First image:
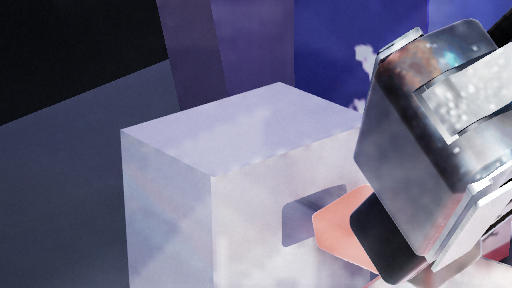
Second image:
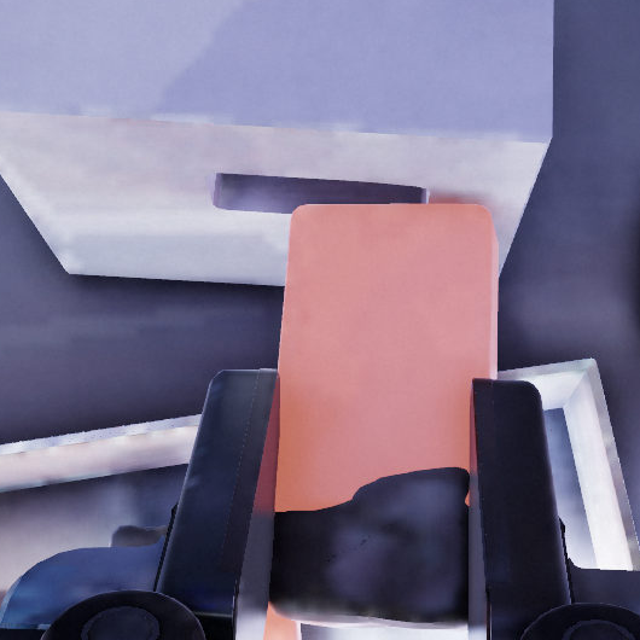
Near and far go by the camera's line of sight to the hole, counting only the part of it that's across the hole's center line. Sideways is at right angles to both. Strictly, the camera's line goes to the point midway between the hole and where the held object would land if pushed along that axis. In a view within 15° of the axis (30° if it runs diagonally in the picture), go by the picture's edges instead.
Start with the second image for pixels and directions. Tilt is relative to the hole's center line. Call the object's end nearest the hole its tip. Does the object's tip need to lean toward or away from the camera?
It needs to lean toward the camera.

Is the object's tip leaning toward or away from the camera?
It's leaning away from the camera.

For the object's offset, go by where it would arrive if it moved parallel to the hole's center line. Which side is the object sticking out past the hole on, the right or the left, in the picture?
right

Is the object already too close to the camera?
No

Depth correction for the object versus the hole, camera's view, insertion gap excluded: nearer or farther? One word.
nearer

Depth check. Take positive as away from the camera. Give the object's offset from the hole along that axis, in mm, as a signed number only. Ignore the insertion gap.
+1.9

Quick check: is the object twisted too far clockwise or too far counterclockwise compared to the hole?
counterclockwise

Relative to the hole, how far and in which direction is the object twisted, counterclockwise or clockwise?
It's twisted 10.5° counterclockwise.

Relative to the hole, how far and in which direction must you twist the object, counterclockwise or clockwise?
Twist it 10.5° clockwise.
